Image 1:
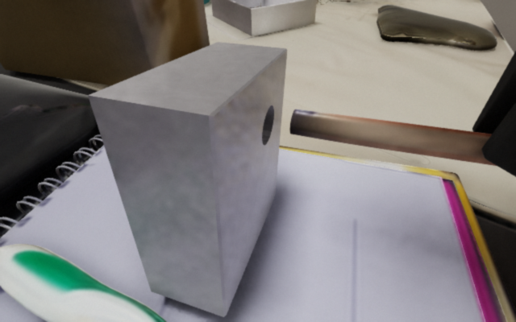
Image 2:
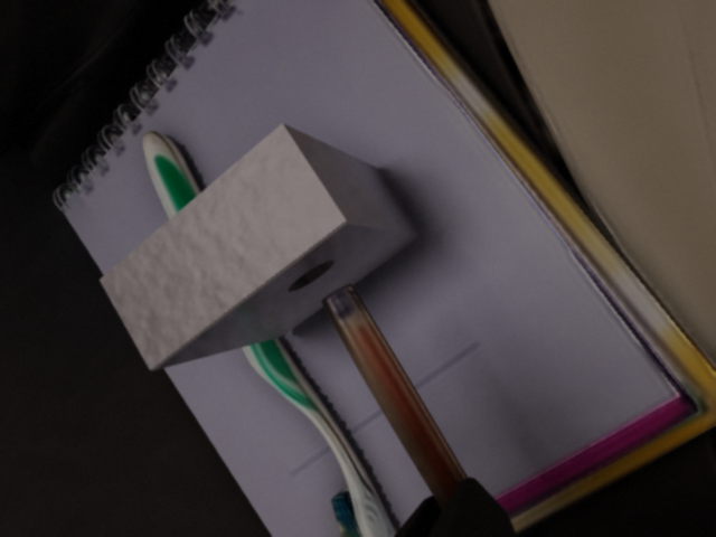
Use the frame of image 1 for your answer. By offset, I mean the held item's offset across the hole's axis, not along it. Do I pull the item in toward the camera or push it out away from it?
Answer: Pull it in toward the camera, 2.9 mm.
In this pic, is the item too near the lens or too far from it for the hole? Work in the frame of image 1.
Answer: Too far
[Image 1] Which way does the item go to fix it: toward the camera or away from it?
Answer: Toward the camera, 2.9 mm.
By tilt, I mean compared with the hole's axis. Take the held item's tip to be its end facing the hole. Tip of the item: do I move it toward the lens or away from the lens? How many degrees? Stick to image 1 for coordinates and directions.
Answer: Toward the lens, 2°
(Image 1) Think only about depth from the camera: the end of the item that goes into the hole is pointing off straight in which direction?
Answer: Away from the camera
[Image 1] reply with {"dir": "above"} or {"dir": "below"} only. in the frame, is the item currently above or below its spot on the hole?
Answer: {"dir": "above"}
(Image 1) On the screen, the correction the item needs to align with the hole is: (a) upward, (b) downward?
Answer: (b) downward
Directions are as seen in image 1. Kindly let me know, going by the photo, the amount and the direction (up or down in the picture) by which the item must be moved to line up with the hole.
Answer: Down, 2.7 mm
